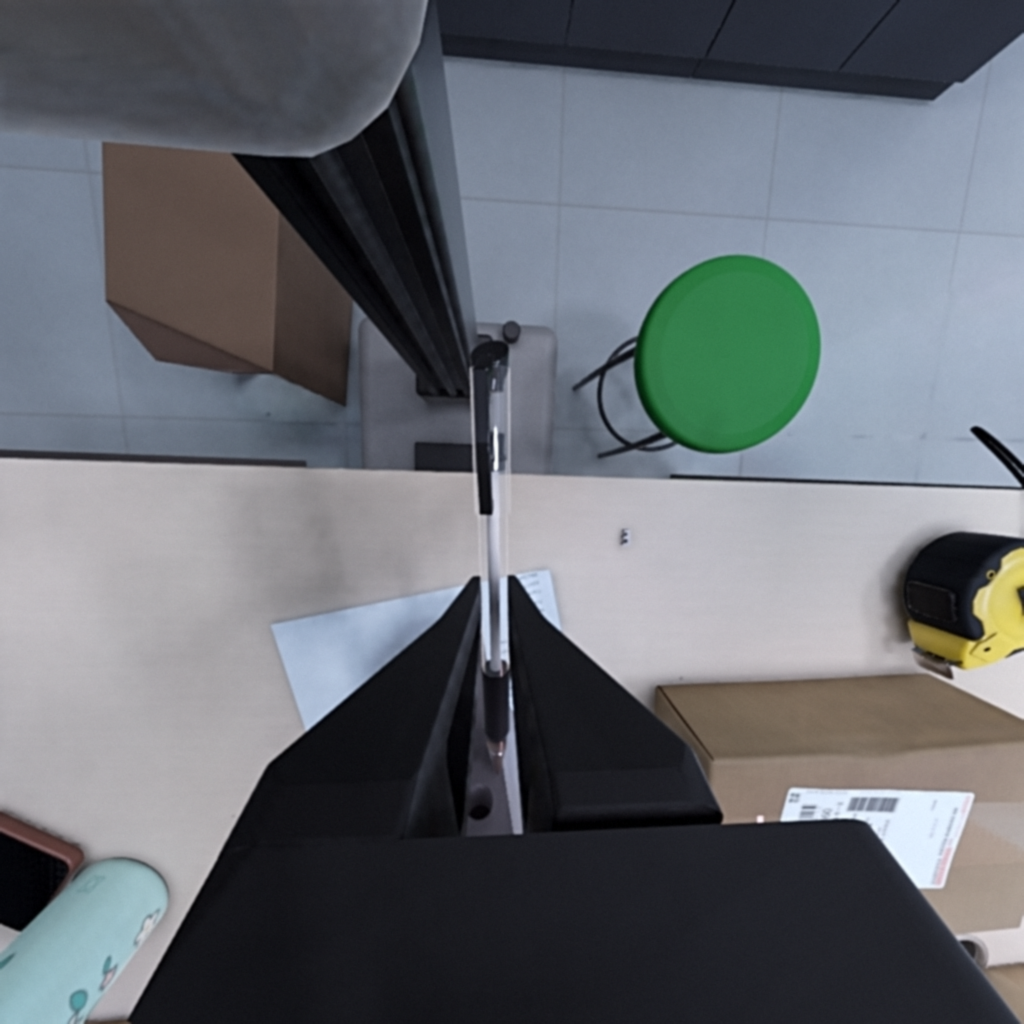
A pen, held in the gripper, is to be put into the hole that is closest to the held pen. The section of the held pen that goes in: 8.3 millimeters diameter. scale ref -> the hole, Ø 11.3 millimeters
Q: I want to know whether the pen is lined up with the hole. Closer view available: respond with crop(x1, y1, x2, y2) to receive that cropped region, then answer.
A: crop(390, 700, 540, 850)
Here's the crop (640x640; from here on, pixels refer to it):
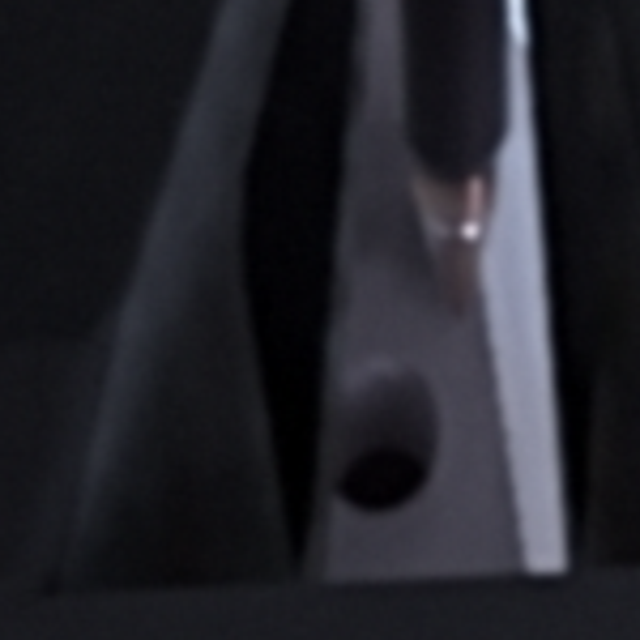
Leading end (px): (460, 317)
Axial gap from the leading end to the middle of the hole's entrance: 1.4 mm
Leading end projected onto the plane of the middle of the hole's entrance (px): (459, 324)
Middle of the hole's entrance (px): (379, 432)
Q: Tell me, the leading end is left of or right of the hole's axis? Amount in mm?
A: Right, 7.7 mm
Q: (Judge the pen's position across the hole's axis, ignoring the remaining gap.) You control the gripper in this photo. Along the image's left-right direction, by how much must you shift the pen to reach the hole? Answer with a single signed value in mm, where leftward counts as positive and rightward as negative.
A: +7.7 mm
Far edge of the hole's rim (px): (380, 358)
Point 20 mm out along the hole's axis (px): (375, 327)
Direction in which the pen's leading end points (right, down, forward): [0.00, 0.96, 0.26]
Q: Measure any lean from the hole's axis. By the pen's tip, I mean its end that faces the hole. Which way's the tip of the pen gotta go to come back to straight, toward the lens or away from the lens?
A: Away
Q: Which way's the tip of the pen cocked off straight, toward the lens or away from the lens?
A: Toward
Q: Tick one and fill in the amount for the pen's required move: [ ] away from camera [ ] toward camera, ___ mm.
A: Toward camera, 7.9 mm
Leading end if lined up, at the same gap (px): (379, 426)
